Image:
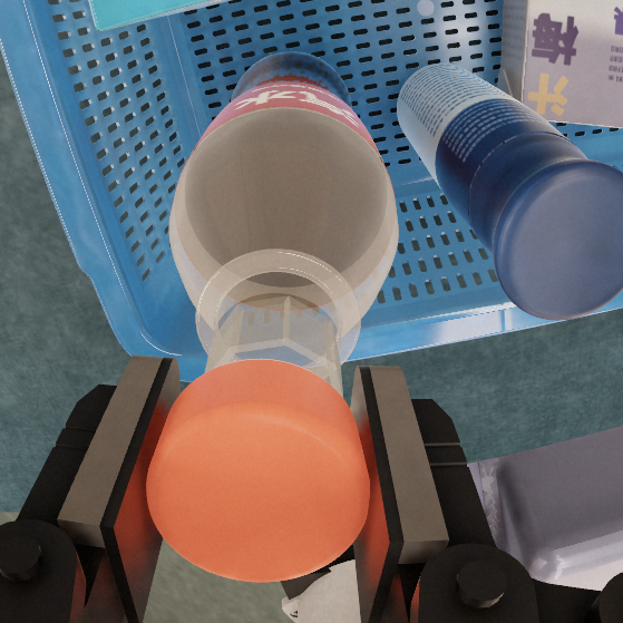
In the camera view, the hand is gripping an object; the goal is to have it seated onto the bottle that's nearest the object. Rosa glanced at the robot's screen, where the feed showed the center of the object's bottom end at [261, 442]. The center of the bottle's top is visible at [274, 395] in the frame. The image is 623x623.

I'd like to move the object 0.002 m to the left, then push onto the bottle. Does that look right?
No. That move goes the wrong way. Tilt the object's back end 14° further from the camera, pivoting on its leading end. Shift the object 0.002 m to the right. Then push it straight on.
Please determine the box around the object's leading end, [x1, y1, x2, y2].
[166, 355, 356, 516]
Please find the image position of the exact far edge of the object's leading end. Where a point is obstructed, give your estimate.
[256, 516]
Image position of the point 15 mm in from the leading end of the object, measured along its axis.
[257, 501]
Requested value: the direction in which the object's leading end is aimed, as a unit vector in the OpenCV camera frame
[-0.01, -0.25, 0.97]
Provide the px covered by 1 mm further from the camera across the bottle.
4.5
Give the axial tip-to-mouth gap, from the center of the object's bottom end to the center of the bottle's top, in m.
0.011 m
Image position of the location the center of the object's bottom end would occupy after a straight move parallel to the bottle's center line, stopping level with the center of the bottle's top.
[264, 394]
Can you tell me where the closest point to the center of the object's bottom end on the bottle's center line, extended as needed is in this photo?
[271, 443]
